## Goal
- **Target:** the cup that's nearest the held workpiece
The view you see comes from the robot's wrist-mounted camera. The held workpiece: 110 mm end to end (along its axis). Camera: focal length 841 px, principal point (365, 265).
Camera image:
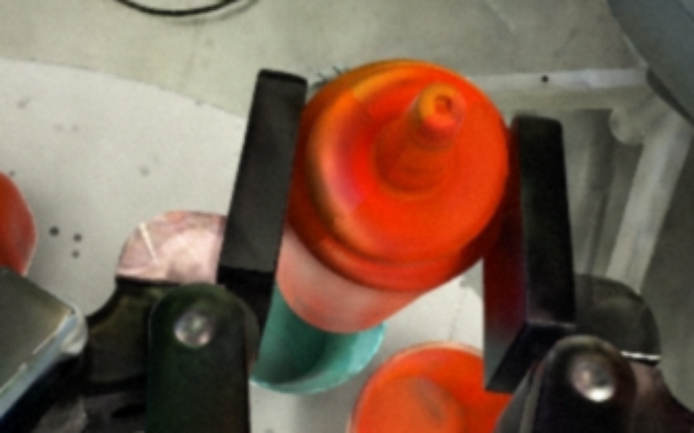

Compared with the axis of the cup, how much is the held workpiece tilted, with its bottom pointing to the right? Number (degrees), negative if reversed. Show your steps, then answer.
Bottom at (344, 263)
50 mm back along its center line: (374, 241)
If it were straight, that would be at (395, 209)
The difference has a component of 20.8 px to the left
At about 5.25 px/mm, that's 20.8 / 5.25 = 4.0 mm
Its back end leans asin(4.0 / 50) = 5° that way, so its bottom points to the right
Final answer: 5
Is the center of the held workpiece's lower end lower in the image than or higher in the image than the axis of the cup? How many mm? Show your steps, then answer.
Bottom at (344, 263), cup at (299, 304)
Gap along the axis ≈ 22.9 mm
Pushed straight in, it lands at (328, 280)
Its miss has a component of 25.2 px toward the top of the picture
Scale that way ≈ 3.68 px/mm
Offset = 25.2 / 3.68 = 6.8 mm
Final answer: Higher, 6.8 mm
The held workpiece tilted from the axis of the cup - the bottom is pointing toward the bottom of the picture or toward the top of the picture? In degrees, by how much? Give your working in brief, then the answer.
Bottom at (344, 263)
50 mm back along its center line: (374, 241)
If it were straight, that would be at (395, 209)
The difference has a component of 32.0 px toward the bottom of the picture
At about 5.23 px/mm, that's 32.0 / 5.23 = 6.1 mm
Its back end leans asin(6.1 / 50) = 7° that way, so its bottom points toward the top of the picture
Final answer: Up, 7°
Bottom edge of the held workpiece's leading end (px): (343, 333)
